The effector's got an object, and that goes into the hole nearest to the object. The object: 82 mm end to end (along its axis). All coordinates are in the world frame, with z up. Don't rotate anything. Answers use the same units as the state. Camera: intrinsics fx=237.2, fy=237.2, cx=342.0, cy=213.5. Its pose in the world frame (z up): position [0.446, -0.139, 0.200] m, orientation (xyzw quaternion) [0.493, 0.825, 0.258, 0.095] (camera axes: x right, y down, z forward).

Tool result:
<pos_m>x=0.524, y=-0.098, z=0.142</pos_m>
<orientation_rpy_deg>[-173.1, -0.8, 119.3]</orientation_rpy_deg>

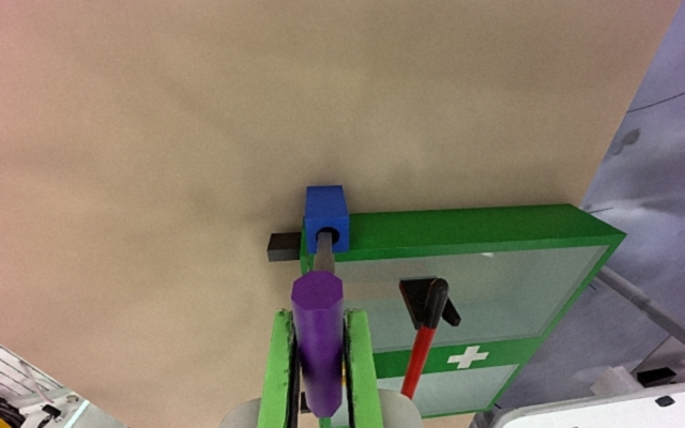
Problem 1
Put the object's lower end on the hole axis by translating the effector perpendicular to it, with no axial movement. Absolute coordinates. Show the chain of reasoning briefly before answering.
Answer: Now at x=0.524, y=-0.098, z=0.142
Move by x=0.002, y=0.003, z=0.000
x: 0.524 + 0.002 = 0.526
y: -0.098 + 0.003 = -0.095
z: 0.142 + 0.000 = 0.142
=> x=0.526, y=-0.095, z=0.142
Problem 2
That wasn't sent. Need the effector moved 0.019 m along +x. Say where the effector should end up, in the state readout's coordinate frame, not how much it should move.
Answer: x=0.543, y=-0.098, z=0.142
